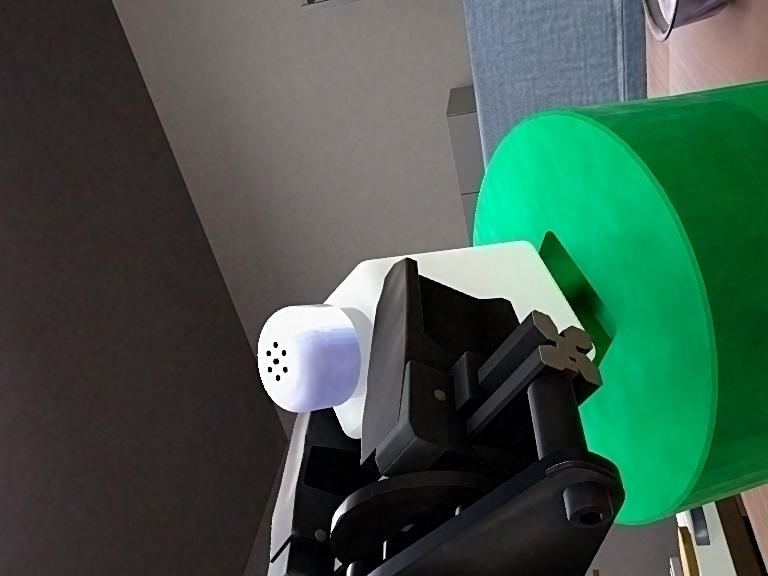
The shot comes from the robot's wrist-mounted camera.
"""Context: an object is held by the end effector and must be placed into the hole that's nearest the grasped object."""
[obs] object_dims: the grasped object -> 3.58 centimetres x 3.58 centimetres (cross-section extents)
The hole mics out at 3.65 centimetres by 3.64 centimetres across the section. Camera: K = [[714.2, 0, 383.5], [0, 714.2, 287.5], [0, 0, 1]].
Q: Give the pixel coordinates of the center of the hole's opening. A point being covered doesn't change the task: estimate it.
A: [562, 318]
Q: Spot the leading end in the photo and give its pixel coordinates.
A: [520, 331]
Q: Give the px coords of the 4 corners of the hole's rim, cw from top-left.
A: [548, 225], [620, 326], [575, 410], [517, 313]
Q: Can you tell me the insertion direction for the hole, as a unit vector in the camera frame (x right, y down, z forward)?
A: [0.94, -0.18, 0.29]
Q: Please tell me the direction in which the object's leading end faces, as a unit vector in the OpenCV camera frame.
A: [0.75, -0.04, 0.66]
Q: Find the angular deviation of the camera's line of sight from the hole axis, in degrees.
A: 60
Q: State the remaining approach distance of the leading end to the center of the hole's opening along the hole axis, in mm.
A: 14.8 mm
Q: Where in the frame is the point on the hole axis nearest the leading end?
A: [514, 329]
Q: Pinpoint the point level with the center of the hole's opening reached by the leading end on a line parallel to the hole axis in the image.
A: [569, 320]
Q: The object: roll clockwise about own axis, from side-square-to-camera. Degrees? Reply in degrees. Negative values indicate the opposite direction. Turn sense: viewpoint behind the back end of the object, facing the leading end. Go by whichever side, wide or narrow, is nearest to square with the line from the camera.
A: -27
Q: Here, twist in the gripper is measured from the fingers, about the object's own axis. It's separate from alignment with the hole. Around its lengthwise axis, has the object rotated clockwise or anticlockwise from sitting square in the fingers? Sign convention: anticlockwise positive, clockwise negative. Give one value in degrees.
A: -7
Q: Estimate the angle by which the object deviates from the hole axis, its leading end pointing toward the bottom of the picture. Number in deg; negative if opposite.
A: +4
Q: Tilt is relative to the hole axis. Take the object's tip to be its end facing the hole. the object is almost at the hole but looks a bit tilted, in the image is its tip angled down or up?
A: its tip is angled down.
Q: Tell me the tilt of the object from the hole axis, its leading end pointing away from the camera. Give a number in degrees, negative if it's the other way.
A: +25
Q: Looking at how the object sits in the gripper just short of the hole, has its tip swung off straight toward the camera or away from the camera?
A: Its tip has swung 25° away from the camera.
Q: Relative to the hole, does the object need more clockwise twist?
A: No.
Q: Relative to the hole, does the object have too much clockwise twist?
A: Yes.
